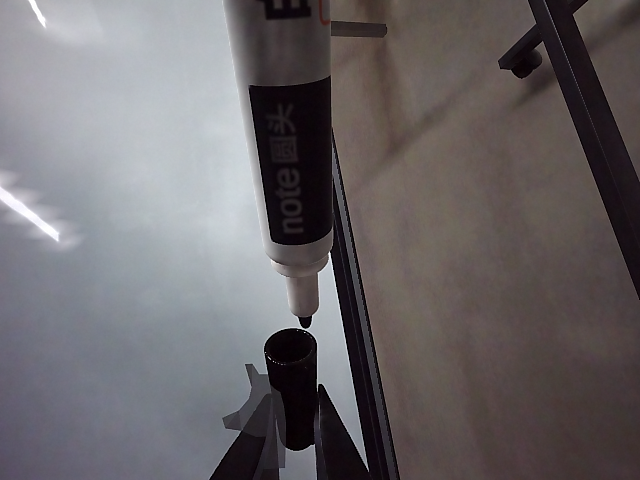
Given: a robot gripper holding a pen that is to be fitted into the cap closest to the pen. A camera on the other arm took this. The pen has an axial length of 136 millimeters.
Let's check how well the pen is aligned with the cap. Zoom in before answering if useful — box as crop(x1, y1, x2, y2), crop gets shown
crop(220, 200, 420, 400)
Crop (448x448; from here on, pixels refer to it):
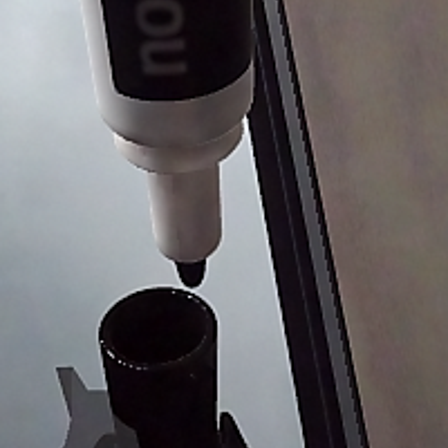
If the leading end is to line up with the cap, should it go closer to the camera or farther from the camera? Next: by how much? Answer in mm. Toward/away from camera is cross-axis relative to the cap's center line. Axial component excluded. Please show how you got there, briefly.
Leading end at (192, 284), cap at (158, 325)
Gap along the axis ≈ 7.2 mm
Pushed straight in, it lands at (194, 331)
Its miss has a component of 9.4 px closer to the camera
Scale that way ≈ 5.96 px/mm
Offset = 9.4 / 5.96 = 1.6 mm
Final answer: farther, 1.6 mm
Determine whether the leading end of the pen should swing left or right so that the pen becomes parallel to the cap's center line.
left
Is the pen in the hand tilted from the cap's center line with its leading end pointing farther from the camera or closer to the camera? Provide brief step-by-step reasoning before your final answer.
If it were straight, the pen would be seen about 50° from end-on
It's seen about 40° from end-on
Its tail end leans 50 - 40 = 10° closer to the camera, so its leading end points farther from the camera
Final answer: farther
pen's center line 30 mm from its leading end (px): (173, 70)
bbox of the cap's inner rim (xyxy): [108, 293, 206, 362]
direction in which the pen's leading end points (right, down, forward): [0.04, 0.81, 0.59]
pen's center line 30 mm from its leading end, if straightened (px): (181, 44)
